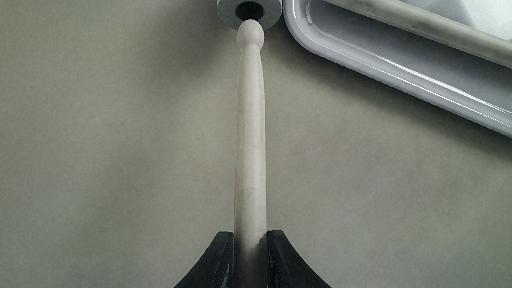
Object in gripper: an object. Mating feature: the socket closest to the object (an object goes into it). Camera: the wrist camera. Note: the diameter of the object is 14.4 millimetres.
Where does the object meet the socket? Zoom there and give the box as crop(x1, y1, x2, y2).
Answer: crop(190, 0, 310, 120)
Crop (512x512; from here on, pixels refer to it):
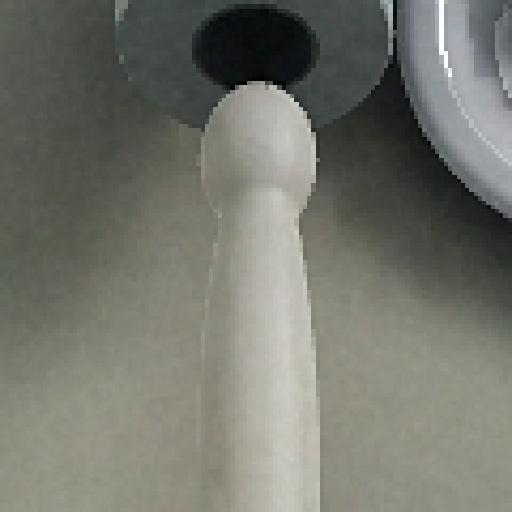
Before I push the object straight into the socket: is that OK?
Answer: No. Shift the object 0.43 cm farther from the camera. Then slide it straight in.
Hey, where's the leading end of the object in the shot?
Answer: (258, 94)
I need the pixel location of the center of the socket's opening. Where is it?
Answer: (255, 51)
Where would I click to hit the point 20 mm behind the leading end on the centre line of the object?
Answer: (258, 233)
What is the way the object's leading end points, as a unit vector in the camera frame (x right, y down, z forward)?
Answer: [0.00, -0.96, 0.27]
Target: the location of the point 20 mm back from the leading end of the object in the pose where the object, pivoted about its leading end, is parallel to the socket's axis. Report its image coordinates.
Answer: (258, 234)
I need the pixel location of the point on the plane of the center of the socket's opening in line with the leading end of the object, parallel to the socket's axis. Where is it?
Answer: (257, 27)
